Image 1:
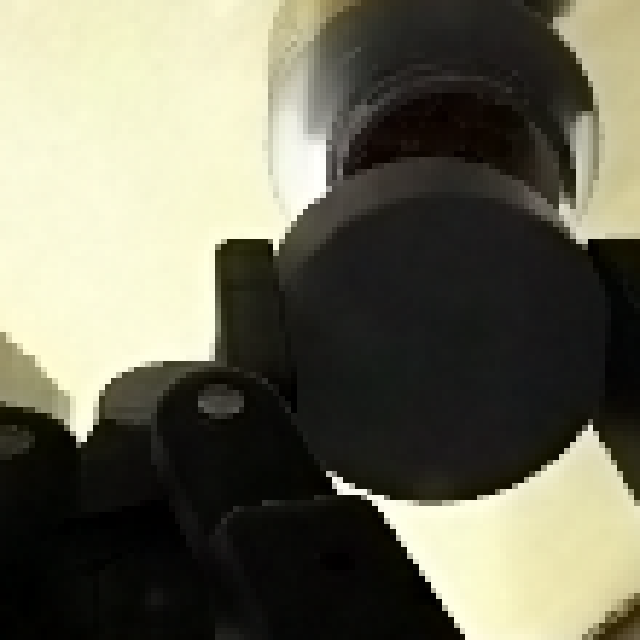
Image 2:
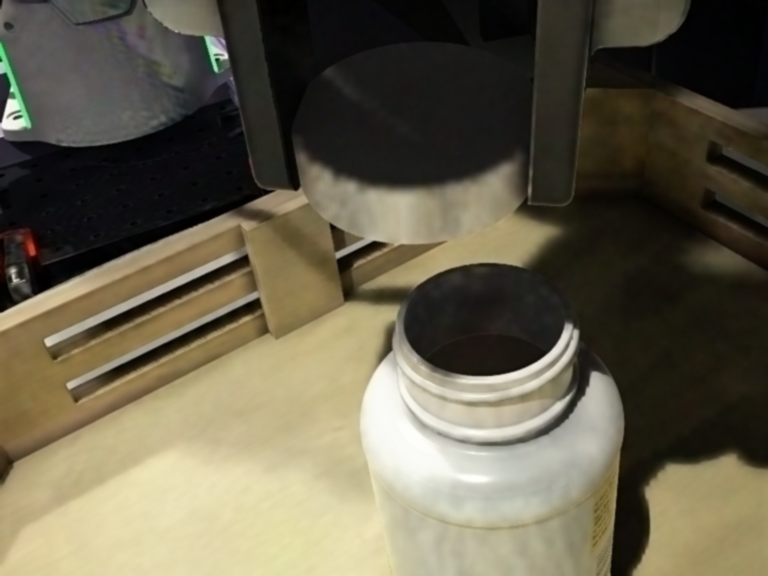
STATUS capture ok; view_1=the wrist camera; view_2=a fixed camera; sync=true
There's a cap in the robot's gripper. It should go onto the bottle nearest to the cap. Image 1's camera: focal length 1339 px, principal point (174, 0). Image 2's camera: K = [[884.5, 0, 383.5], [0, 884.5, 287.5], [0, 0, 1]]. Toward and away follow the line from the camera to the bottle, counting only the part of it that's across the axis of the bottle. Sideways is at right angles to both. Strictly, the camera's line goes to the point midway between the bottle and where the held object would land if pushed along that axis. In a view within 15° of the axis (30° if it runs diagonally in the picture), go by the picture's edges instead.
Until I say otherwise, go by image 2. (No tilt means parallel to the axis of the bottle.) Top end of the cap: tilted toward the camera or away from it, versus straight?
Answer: Toward
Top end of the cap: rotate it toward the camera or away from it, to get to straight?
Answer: Away
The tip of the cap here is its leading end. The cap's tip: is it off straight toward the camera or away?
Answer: Away, by 6.3°.
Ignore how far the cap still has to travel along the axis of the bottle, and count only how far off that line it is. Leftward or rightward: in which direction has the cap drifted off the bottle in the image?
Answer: Leftward
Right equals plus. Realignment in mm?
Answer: 9.4 mm
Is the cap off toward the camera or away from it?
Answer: toward
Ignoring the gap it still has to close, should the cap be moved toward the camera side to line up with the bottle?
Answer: No
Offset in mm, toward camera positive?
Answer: 1.4 mm
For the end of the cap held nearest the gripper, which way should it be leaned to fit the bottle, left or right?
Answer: left
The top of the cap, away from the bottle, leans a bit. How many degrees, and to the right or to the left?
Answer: 2.3° to the right
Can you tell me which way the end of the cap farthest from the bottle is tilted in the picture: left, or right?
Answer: Right
